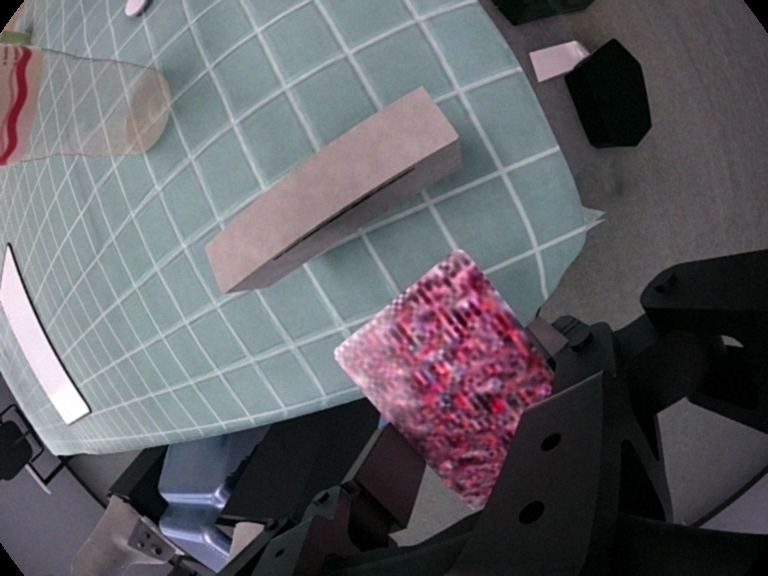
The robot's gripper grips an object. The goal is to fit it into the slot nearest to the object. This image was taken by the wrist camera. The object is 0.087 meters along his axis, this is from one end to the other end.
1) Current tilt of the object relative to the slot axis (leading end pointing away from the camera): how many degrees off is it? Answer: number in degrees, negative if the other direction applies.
0

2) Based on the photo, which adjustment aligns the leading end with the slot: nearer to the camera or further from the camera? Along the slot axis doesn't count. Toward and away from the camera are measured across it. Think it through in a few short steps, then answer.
Leading end at (390, 303), slot at (338, 216)
Gap along the axis ≈ 32.5 mm
Pushed straight in, it lands at (345, 216)
Its miss has a component of 3.1 px further from the camera
Scale that way ≈ 0.96 px/mm
Offset = 3.1 / 0.96 = 3.2 mm
=> Nearer

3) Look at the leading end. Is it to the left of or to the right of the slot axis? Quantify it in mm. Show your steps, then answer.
Leading end at (390, 303), slot at (338, 216)
Gap along the axis ≈ 32.5 mm
Pushed straight in, it lands at (345, 216)
Its miss has a component of 6.4 px to the right
Scale that way ≈ 3.05 px/mm
Offset = 6.4 / 3.05 = 2.1 mm
=> 2.1 mm right

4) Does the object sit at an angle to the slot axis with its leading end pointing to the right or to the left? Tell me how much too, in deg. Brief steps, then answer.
Leading end at (390, 303)
50 mm back along its center line: (483, 415)
If it were straight, that would be at (458, 432)
The difference has a component of 30.3 px to the right
At about 2.94 px/mm, that's 30.3 / 2.94 = 10.3 mm
Its back end leans asin(10.3 / 50) = 12° that way, so its leading end points to the left
=> 12° left

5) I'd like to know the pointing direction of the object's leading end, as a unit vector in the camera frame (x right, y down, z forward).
[-0.64, -0.77, 0.06]

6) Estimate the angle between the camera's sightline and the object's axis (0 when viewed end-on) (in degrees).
89
